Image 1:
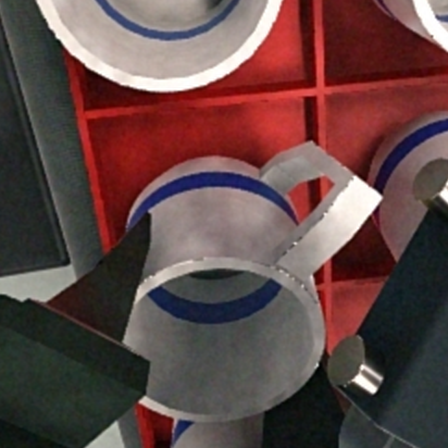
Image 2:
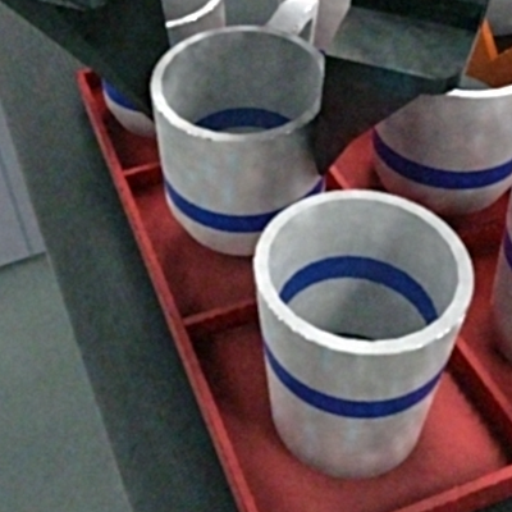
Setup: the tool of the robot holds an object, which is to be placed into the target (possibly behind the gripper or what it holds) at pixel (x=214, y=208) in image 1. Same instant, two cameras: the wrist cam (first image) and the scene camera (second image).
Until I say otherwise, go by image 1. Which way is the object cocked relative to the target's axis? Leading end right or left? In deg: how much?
1° right
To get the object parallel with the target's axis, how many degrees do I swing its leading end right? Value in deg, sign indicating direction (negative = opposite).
-1
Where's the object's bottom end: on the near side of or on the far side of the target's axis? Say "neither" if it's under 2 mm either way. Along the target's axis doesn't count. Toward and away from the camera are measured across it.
neither
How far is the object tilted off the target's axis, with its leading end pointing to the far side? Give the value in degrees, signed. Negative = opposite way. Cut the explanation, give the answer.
-4
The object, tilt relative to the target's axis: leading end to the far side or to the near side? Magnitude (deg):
4° to the near side
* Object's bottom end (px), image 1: (213, 218)
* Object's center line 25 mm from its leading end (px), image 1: (214, 264)
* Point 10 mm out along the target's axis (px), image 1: (215, 222)
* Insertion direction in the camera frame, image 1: [-0.11, -0.36, 0.92]
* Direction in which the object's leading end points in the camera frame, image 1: [-0.10, -0.43, 0.90]
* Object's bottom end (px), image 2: (245, 202)
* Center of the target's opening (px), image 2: (247, 211)
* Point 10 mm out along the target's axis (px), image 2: (246, 191)
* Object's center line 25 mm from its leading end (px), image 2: (243, 154)
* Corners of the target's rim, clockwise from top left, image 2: (123, 175), (298, 126), (390, 252), (181, 319)
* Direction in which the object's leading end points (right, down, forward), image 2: [0.07, 0.69, 0.72]
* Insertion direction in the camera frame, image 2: [0.07, 0.74, 0.67]
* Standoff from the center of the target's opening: 5 mm
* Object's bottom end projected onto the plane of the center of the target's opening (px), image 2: (245, 213)
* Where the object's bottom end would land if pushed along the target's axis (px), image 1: (212, 210)
